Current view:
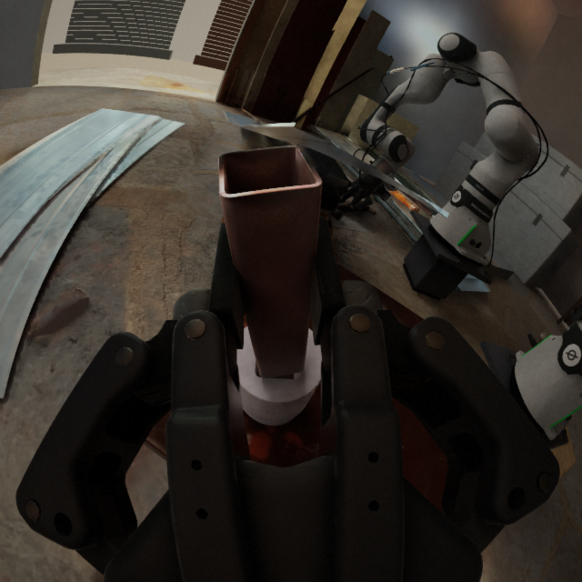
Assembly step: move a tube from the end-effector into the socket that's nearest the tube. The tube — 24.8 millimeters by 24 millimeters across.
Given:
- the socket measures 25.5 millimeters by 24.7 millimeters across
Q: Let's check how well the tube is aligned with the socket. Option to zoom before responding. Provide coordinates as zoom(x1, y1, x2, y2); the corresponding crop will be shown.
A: zoom(190, 190, 390, 390)
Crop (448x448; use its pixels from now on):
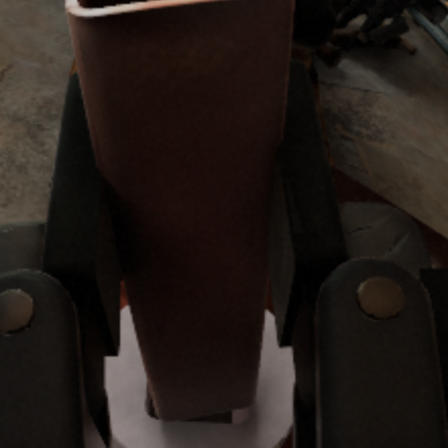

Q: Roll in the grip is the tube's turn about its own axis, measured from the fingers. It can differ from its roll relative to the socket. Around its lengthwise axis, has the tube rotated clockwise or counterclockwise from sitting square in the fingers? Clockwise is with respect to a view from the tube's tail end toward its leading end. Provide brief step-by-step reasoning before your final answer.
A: Across its leading end, its midline runs from (149, 377) to (247, 359)
Square in the fingers, that would run from (149, 371) to (248, 366)
So it's rolled about 8° counterclockwise
Answer: Counterclockwise

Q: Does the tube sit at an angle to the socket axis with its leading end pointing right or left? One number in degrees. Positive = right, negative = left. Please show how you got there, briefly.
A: Leading end at (198, 368)
50 mm back along its center line: (189, 247)
If it were straight, that would be at (217, 248)
The difference has a component of 28.6 px left
At about 5.67 px/mm, that's 28.6 / 5.67 = 5.0 mm
Its tail end leans asin(5.0 / 50) = 6° that way, so its leading end points right
Answer: 6

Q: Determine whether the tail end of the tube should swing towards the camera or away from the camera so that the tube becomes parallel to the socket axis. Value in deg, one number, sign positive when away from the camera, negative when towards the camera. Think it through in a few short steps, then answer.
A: If it were straight, the tube would be seen about 25° from end-on
It's seen about 25° from end-on
Its tail end leans 25 - 25 = 0°
Answer: 0

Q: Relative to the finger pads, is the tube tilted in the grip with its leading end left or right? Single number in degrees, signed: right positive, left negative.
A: 1

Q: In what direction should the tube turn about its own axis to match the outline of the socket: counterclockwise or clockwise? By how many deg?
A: 13° clockwise
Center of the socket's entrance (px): (198, 373)
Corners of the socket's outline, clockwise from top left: (151, 324), (248, 331), (248, 424), (144, 418)
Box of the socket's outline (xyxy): [144, 324, 248, 424]
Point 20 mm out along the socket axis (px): (204, 335)
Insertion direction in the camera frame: [-0.10, 0.61, 0.78]
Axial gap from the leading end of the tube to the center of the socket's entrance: 2.4 mm
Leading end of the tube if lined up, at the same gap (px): (199, 369)
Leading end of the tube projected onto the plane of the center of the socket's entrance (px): (197, 373)
